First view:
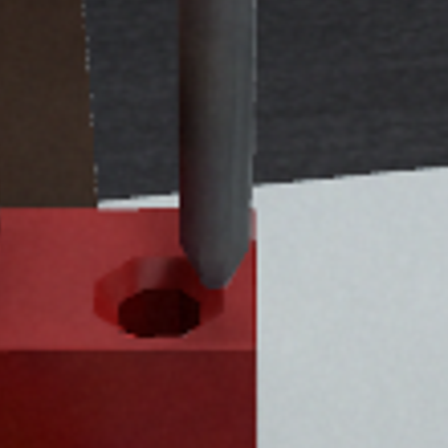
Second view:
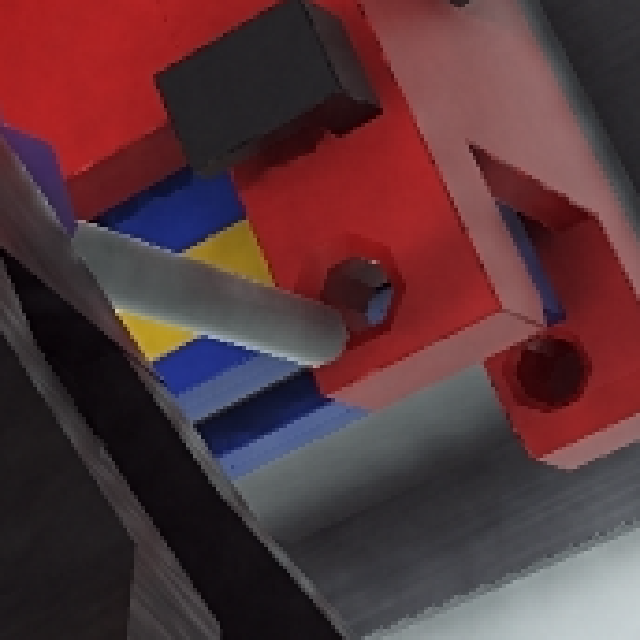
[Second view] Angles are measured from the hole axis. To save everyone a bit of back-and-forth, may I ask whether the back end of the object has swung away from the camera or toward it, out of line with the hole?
Toward
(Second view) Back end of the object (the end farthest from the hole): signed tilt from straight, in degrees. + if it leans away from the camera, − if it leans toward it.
-2°
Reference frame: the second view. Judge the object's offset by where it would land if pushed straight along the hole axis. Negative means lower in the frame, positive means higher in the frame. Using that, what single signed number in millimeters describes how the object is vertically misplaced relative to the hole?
-5.1 mm
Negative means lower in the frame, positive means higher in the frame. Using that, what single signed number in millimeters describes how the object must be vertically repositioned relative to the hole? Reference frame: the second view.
+5.1 mm
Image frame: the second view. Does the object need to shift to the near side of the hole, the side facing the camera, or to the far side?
far
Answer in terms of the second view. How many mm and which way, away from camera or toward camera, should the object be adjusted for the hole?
2.1 mm away from the camera.
